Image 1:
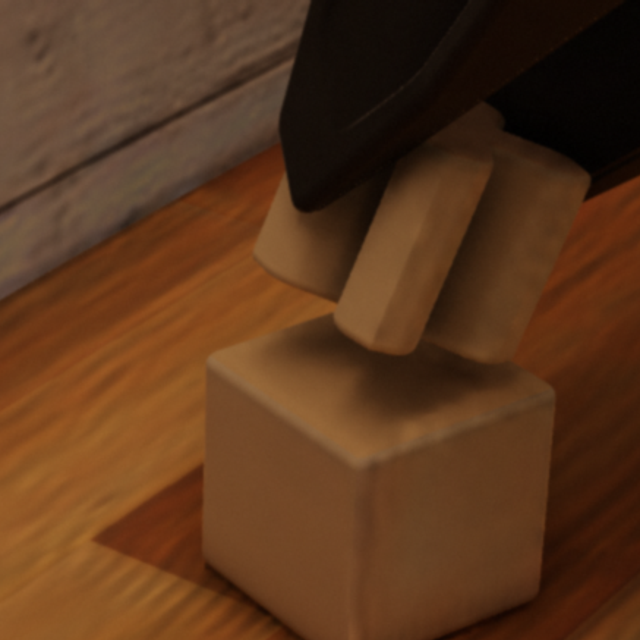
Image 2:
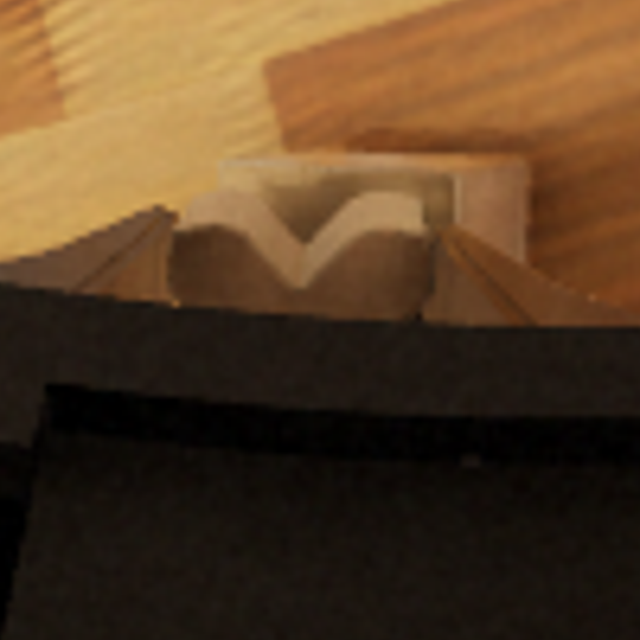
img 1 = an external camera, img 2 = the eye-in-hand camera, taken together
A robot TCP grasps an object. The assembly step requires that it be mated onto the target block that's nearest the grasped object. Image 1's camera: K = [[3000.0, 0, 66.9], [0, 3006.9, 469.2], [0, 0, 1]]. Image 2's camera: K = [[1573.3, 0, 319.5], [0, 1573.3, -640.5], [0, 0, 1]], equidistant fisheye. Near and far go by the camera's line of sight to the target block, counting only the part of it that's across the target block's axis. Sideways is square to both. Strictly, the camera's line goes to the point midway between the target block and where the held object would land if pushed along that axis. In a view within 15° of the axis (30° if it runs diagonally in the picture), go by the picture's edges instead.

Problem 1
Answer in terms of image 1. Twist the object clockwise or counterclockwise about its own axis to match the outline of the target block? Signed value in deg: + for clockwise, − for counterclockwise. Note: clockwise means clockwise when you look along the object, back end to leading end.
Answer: 0
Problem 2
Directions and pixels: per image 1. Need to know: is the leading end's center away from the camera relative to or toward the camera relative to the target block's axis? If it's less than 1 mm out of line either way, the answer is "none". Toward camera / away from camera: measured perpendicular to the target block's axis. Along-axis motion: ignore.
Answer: none
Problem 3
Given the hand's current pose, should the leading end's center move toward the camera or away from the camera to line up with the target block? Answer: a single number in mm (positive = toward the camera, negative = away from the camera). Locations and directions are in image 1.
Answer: +0.1
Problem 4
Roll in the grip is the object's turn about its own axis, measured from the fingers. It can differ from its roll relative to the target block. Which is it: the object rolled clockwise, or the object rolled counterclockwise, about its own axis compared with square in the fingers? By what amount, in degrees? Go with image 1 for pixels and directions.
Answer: counterclockwise, 3 deg
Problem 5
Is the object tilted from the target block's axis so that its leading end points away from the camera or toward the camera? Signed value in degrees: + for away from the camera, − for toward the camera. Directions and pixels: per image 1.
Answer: -11
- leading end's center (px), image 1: (380, 312)
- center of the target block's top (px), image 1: (379, 367)
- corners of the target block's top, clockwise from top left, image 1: (201, 349), (398, 284), (561, 385), (359, 459)
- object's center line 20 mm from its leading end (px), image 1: (446, 157)
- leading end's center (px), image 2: (302, 299)
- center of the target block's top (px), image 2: (328, 294)
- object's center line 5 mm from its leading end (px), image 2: (300, 308)
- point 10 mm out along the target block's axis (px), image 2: (293, 304)
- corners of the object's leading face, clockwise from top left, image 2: (185, 184), (424, 190), (418, 407), (180, 400)
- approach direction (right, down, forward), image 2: [0.38, 0.41, 0.83]
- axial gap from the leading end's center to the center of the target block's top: 7.3 mm
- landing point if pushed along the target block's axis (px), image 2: (327, 291)
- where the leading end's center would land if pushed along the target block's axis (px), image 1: (377, 366)
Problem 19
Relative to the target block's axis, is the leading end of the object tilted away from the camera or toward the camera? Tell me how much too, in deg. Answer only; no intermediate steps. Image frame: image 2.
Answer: away, 19 deg
